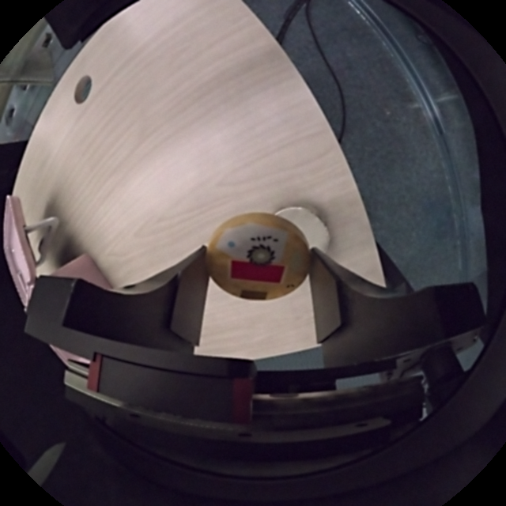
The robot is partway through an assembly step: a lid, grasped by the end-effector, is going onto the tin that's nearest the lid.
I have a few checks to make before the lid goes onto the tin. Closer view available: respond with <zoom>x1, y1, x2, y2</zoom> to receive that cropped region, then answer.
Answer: <zoom>150, 110, 370, 330</zoom>
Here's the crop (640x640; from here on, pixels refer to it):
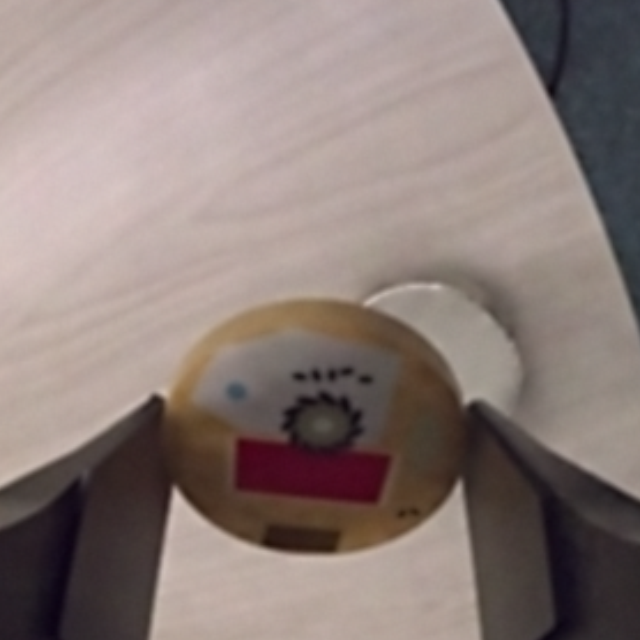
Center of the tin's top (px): [424, 380]
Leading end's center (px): [314, 431]
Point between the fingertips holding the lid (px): [314, 394]
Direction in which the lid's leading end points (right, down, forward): [0.04, -0.62, 0.78]
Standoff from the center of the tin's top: 70 mm
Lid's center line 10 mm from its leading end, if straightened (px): [306, 451]
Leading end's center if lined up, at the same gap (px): [416, 485]
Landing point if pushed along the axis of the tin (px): [352, 341]

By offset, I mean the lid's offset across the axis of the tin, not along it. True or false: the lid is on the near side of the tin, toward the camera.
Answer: True

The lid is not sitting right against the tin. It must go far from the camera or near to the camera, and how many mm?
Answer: Far from the camera, by 8 mm.

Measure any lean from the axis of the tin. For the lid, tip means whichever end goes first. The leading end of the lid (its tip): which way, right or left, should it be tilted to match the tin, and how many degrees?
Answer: Right, 11°

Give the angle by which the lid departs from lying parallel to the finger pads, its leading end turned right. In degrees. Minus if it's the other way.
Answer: 0

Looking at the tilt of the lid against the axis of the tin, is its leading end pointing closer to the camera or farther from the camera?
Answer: Closer
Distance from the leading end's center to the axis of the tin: 27 mm
